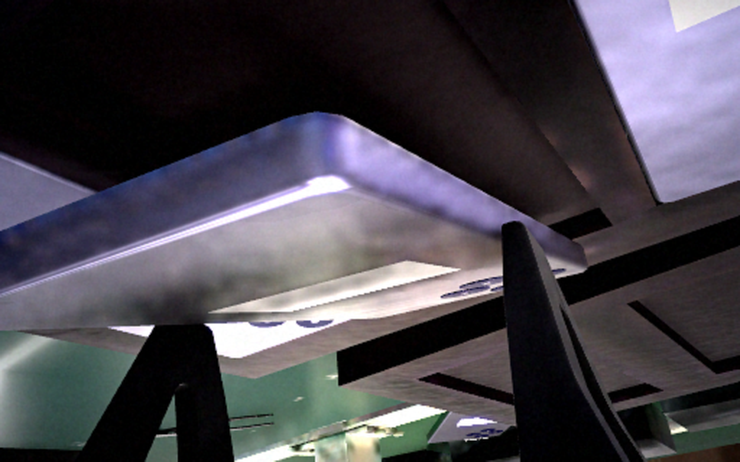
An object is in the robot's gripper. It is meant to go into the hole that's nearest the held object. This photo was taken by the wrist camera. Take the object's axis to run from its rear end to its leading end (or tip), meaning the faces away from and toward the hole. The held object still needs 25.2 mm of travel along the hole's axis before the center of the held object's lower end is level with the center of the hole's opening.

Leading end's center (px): [362, 254]
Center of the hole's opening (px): [380, 168]
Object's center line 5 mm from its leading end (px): [366, 276]
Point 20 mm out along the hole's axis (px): [390, 239]
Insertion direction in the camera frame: [-0.11, -0.88, 0.46]
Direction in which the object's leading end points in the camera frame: [-0.18, -0.96, 0.20]
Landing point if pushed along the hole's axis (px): [351, 161]
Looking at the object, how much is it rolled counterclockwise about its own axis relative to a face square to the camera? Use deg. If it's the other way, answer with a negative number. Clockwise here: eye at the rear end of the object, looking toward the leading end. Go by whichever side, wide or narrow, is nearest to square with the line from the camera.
26
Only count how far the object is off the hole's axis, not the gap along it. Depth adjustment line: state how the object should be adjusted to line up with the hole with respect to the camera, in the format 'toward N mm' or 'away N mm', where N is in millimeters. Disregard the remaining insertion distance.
away 4.7 mm
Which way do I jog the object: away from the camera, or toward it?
away
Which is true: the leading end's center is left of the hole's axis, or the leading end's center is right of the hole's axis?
Left
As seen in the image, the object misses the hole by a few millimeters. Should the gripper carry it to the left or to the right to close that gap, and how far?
To the right, 6.8 mm
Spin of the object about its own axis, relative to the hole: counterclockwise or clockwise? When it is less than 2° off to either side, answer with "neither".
Clockwise
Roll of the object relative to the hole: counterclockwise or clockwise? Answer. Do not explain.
Clockwise
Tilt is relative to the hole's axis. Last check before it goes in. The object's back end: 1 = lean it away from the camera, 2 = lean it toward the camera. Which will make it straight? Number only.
2
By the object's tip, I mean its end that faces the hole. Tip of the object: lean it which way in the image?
Right
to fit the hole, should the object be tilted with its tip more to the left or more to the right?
right
